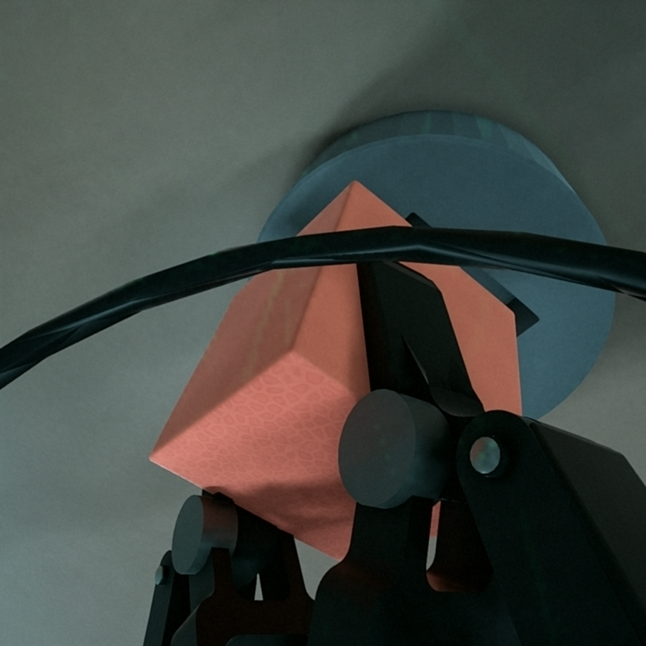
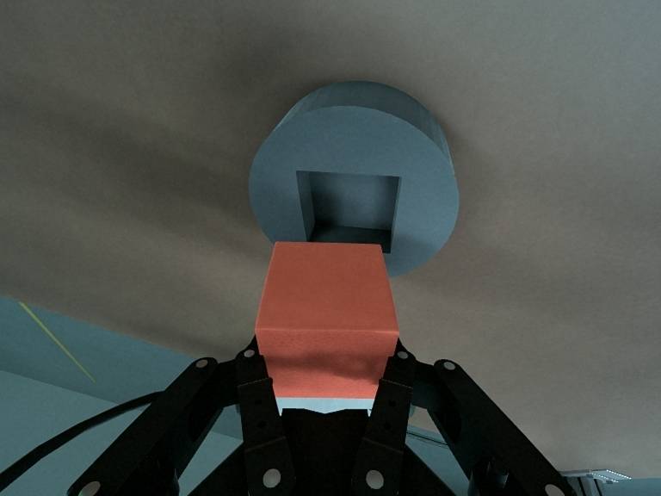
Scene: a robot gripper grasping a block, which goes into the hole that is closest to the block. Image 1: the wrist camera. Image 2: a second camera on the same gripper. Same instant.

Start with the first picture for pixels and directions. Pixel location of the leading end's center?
(365, 304)
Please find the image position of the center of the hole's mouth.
(417, 320)
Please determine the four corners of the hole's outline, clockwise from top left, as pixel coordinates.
(414, 208), (541, 319), (419, 409), (305, 321)
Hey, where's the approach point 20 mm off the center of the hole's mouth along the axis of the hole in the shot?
(415, 350)
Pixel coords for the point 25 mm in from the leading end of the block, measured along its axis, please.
(350, 366)
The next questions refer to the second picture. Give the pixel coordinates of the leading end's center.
(327, 279)
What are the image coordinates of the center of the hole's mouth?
(347, 215)
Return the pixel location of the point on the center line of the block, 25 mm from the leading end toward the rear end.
(326, 310)
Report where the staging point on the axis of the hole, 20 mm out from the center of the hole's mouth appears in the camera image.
(342, 236)
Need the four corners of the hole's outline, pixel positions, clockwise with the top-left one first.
(295, 170), (402, 176), (390, 253), (306, 245)
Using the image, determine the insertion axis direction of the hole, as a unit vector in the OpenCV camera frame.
[0.19, -0.69, 0.70]
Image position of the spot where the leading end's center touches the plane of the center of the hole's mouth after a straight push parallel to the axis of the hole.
(336, 245)
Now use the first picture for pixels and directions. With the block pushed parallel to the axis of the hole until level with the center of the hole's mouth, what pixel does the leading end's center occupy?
(375, 259)
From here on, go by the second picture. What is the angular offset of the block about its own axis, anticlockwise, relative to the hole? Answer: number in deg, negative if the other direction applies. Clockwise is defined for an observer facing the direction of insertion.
-3
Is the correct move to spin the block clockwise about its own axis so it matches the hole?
No
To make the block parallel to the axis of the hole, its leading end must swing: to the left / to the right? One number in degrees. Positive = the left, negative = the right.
-9
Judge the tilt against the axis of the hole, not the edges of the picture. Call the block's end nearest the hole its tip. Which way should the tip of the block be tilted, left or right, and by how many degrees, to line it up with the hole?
Right, 9 degrees
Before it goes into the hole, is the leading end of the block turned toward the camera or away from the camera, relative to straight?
away
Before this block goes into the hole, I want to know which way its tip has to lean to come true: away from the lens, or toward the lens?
Toward the lens
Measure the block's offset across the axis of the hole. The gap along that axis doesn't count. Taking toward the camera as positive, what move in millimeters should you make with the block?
29 mm
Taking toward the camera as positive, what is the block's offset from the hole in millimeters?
-29 mm
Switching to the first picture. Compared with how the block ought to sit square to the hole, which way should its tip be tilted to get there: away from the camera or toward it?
Away from the camera
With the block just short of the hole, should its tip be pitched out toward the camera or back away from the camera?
Back away from the camera
